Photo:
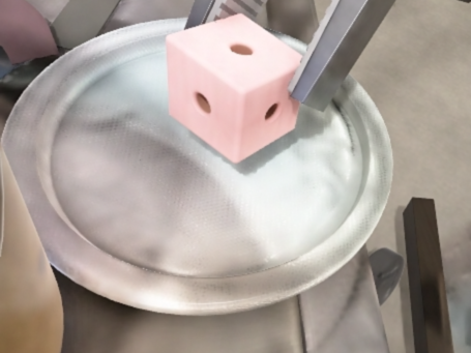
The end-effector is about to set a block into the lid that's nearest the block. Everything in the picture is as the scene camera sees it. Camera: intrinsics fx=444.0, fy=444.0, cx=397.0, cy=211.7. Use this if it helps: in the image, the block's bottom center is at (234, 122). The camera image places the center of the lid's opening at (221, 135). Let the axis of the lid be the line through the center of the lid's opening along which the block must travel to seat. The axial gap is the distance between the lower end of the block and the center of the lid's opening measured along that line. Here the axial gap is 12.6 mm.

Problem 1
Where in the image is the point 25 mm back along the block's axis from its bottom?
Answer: (240, 60)

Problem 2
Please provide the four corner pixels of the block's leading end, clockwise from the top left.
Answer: (167, 115), (234, 85), (295, 129), (235, 166)

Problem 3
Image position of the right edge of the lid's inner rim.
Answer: (367, 133)

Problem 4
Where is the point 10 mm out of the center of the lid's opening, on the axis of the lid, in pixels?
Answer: (219, 116)

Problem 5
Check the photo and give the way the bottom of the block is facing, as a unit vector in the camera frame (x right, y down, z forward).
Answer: [-0.33, 0.62, 0.71]

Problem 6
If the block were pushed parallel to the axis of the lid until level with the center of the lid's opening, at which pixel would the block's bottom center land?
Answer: (236, 145)

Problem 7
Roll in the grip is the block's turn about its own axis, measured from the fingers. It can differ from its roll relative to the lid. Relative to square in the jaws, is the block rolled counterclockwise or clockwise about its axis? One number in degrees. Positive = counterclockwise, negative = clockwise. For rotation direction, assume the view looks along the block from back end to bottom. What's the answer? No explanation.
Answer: -7.7

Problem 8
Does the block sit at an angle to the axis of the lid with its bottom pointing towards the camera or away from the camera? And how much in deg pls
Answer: towards, 7.8 deg

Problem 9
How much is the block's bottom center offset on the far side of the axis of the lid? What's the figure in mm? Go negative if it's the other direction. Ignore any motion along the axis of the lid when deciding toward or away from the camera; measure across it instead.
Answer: -4.9

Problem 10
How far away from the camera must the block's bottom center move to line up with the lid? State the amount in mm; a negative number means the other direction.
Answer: 4.9
